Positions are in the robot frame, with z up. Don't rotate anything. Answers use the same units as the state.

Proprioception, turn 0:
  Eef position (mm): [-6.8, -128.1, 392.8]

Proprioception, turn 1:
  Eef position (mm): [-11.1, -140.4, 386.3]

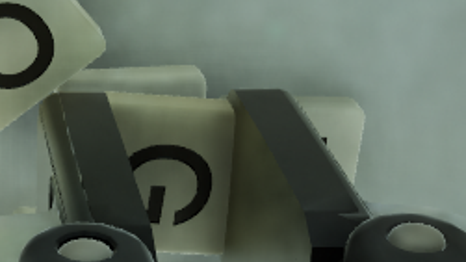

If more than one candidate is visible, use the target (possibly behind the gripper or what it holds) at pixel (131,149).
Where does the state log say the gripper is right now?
[-11.1, -140.4, 386.3]

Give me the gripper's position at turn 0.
[-6.8, -128.1, 392.8]

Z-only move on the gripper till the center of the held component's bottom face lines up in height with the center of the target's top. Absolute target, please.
[-11.1, -140.4, 375.8]
